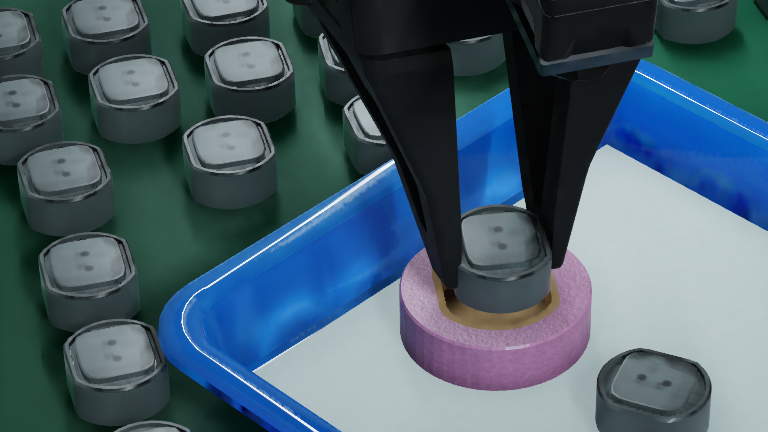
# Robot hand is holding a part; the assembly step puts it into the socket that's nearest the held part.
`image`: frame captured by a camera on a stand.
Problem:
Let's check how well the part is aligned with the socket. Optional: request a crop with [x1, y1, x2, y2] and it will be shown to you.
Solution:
[410, 190, 630, 410]
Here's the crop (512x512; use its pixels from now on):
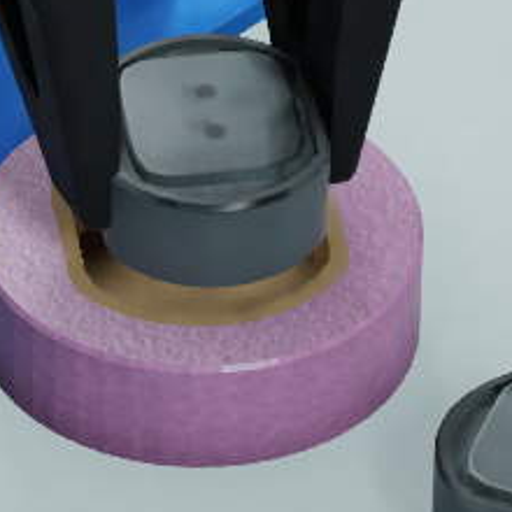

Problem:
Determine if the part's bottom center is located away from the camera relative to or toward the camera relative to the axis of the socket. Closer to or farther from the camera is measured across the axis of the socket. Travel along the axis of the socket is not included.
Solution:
toward

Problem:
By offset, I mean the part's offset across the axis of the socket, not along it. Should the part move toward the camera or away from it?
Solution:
away

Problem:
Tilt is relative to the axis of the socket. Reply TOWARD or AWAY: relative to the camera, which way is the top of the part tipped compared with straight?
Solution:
TOWARD

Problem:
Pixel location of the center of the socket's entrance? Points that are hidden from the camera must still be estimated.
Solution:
(198, 223)

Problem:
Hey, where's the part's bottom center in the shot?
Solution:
(207, 204)

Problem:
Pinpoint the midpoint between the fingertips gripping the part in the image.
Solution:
(205, 187)

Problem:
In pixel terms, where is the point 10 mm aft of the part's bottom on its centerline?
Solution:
(209, 137)

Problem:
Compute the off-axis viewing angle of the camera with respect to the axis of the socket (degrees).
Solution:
51

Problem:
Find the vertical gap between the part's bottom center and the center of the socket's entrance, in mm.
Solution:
4.7

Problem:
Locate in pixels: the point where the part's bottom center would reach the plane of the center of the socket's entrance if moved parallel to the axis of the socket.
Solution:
(206, 238)

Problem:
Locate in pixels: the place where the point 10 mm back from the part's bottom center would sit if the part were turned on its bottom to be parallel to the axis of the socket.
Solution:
(207, 132)
